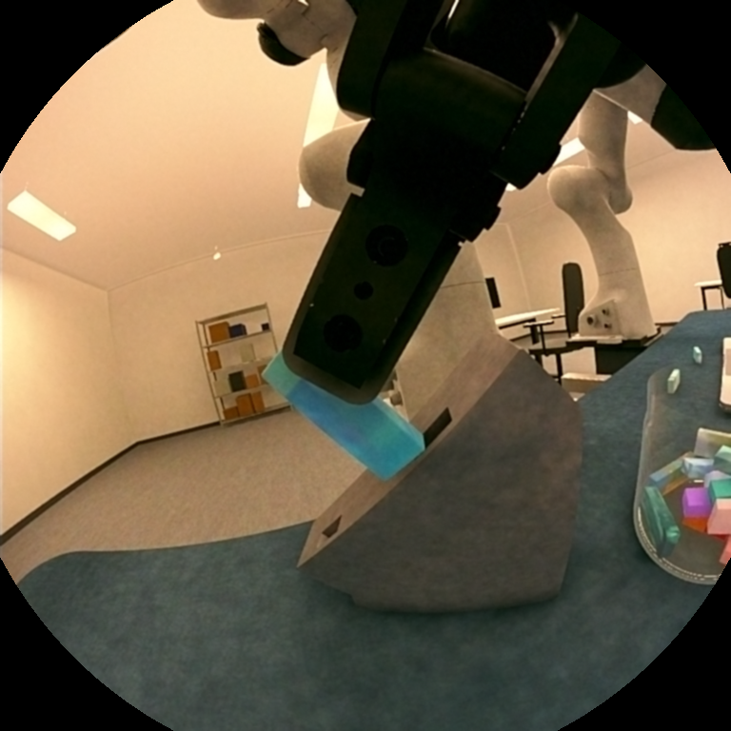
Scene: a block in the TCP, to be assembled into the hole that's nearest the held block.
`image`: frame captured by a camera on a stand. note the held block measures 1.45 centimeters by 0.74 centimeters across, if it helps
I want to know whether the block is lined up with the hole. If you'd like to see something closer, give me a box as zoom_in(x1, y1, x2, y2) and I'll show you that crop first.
zoom_in(190, 250, 500, 560)
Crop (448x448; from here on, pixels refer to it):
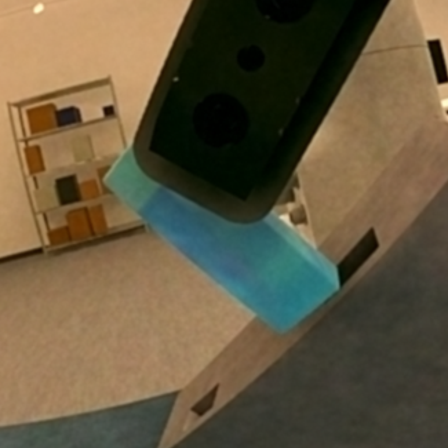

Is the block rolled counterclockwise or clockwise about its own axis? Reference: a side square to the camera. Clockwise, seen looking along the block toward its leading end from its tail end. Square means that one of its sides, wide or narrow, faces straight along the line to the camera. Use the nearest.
clockwise

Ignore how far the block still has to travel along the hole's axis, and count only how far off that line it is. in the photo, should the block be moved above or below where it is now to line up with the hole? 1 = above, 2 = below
1

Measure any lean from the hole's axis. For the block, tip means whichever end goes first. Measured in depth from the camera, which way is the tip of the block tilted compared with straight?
Away from the camera

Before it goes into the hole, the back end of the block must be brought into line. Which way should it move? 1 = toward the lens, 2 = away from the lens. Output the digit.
2

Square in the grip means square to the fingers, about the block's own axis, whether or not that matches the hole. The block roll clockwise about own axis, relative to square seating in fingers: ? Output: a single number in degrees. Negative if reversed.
-4

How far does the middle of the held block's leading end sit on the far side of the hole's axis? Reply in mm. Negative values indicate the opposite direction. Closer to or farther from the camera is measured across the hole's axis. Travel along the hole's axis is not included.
-4.6

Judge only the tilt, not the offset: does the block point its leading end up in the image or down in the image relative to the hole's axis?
down

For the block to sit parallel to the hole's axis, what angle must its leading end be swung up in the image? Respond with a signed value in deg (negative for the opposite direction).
7

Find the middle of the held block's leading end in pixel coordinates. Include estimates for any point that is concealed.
(310, 302)

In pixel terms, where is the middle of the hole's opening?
(349, 265)

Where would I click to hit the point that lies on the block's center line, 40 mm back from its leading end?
(140, 154)

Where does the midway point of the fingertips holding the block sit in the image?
(225, 136)

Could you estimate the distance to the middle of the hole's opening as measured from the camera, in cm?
8.3 cm

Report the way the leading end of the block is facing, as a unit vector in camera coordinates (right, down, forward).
[0.74, 0.67, 0.10]

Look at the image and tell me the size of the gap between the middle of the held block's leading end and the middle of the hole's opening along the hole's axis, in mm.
4.2 mm

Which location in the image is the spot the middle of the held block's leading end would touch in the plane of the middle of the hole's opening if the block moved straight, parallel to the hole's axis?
(327, 313)
